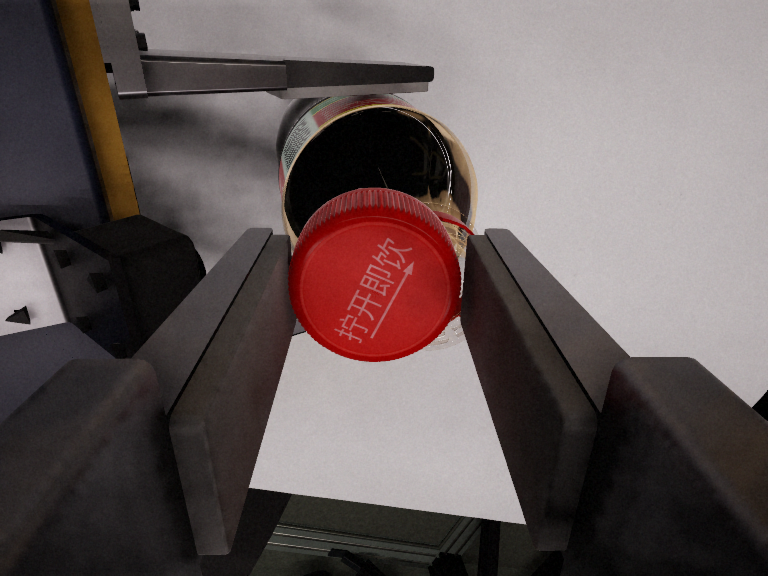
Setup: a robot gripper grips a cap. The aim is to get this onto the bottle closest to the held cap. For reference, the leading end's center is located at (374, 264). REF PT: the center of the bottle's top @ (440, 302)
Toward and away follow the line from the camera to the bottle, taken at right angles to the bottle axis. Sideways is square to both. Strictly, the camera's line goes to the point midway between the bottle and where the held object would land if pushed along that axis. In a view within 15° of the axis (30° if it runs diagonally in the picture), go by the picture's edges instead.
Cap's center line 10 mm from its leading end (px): (374, 287)
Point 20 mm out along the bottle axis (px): (475, 359)
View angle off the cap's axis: 22.9 deg
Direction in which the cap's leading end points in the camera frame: [-0.03, -0.43, 0.90]
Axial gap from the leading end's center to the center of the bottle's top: 2.8 mm
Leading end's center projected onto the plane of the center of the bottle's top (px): (371, 258)
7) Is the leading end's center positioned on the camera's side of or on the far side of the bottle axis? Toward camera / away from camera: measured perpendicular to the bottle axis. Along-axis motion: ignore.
Camera's side
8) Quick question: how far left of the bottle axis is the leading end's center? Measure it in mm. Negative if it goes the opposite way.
7.9
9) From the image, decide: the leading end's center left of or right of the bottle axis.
Left
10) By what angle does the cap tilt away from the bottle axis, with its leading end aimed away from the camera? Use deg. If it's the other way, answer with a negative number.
7.8
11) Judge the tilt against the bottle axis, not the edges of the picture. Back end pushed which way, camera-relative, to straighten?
Away from the camera.
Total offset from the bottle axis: 18.9 mm
